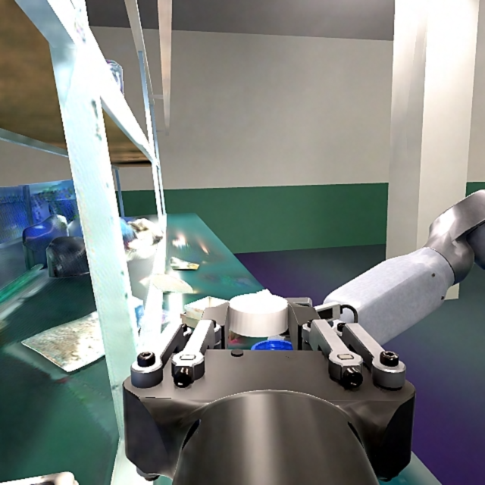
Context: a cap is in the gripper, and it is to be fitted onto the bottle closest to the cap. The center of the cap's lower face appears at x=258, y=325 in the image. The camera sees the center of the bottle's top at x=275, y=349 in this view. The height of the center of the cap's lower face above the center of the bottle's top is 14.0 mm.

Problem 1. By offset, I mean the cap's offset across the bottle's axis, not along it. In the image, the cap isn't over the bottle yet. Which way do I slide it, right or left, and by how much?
Right, 10 mm

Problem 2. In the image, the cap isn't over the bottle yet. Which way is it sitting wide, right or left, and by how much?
Left, 10 mm

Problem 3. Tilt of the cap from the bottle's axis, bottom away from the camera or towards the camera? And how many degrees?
0.9° towards

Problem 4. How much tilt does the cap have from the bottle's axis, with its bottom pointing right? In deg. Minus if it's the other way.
-1.4

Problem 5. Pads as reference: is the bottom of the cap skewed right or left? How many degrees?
0.4° left

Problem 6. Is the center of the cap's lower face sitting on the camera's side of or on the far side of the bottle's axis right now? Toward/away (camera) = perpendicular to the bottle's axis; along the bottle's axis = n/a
Far side

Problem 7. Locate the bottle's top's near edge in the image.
x=276, y=362

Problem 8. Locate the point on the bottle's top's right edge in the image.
x=300, y=350

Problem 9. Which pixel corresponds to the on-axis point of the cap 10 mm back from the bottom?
x=258, y=309

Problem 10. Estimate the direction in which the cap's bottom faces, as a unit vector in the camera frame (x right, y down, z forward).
[0.00, 0.99, 0.15]

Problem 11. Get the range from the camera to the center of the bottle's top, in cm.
23.4 cm

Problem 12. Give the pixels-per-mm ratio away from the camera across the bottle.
0.7

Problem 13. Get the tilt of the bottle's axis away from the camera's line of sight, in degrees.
64.3

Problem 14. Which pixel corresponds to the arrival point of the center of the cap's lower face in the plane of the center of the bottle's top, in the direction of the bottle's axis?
x=258, y=347
